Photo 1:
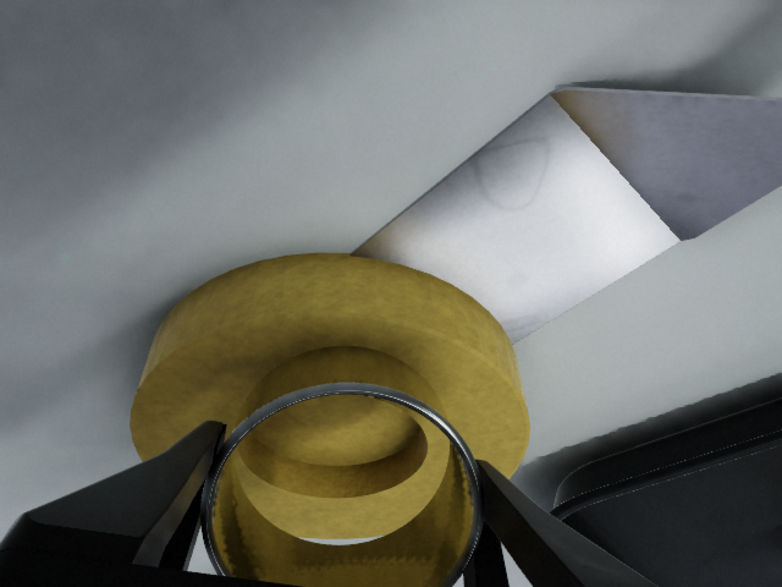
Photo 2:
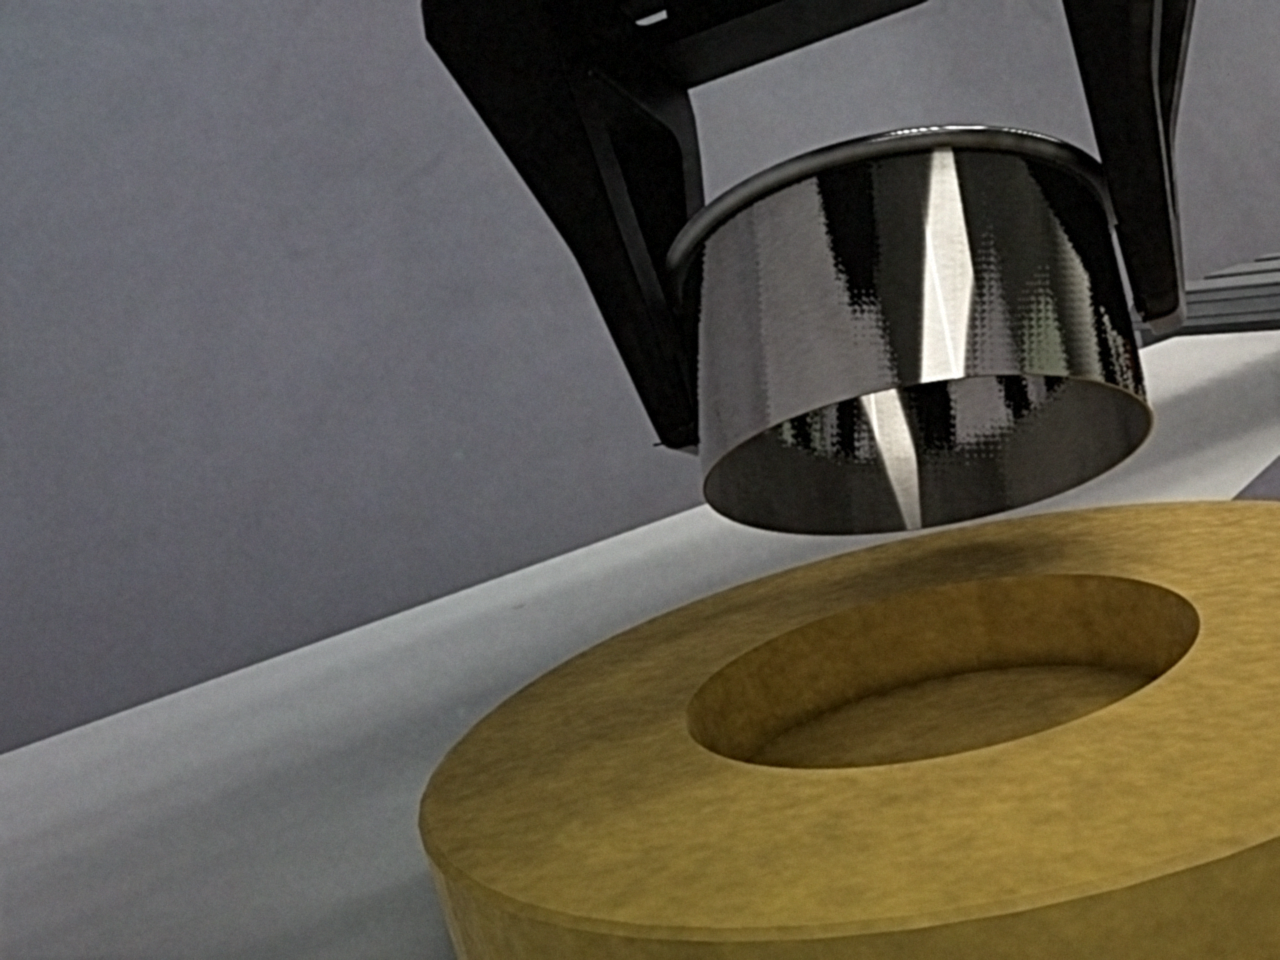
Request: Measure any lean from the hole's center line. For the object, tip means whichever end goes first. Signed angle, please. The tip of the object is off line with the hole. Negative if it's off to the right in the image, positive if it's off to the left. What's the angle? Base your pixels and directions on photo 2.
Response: 3°

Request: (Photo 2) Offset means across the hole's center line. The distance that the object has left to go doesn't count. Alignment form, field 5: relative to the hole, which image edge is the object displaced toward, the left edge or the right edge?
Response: Right edge

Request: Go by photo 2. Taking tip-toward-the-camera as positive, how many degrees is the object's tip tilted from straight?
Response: 30 degrees

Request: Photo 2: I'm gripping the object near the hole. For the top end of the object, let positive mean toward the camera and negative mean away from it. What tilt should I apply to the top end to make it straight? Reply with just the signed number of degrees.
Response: 30

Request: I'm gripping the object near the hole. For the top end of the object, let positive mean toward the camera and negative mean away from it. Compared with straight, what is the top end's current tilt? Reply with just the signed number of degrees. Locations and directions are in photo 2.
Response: -30

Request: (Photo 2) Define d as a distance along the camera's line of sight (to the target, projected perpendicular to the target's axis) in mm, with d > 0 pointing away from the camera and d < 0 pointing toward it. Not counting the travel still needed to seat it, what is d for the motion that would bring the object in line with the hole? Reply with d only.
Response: -30
